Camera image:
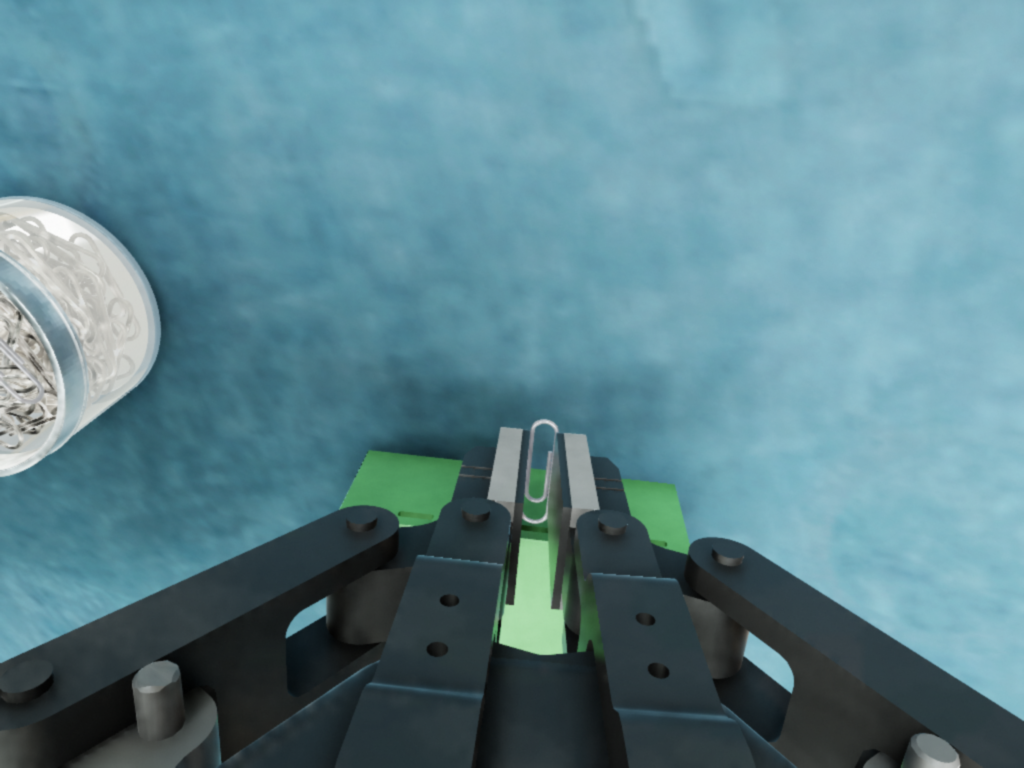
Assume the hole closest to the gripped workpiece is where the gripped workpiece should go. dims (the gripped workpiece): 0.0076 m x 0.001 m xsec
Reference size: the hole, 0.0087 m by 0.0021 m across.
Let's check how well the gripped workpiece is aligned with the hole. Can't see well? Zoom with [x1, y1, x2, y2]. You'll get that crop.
[450, 400, 590, 540]
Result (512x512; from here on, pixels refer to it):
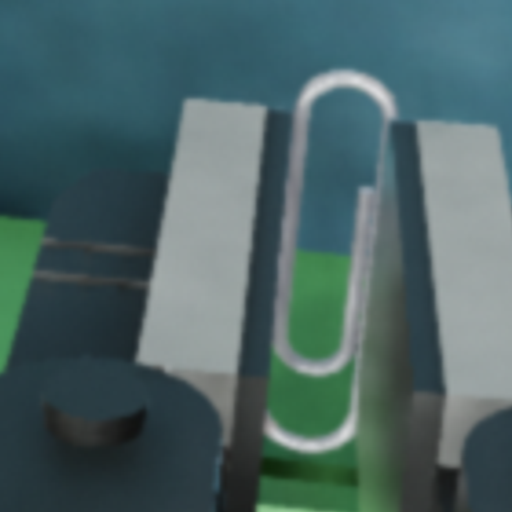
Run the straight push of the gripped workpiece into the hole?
Not yet. Roll the gripped workpiece 5.0 degrees anticlockwise, as seen from its back end. Then push it straight in.
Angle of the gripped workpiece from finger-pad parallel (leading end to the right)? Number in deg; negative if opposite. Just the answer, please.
0.0
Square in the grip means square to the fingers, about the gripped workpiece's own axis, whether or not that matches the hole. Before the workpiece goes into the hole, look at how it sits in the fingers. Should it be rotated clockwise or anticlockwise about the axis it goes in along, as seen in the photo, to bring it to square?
It should be rotated anticlockwise.
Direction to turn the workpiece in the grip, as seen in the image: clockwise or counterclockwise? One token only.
counterclockwise
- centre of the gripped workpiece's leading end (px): (302, 450)
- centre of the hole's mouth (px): (300, 470)
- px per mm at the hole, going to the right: 15.0
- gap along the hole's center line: 1.5 mm
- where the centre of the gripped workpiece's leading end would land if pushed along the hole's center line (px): (300, 468)
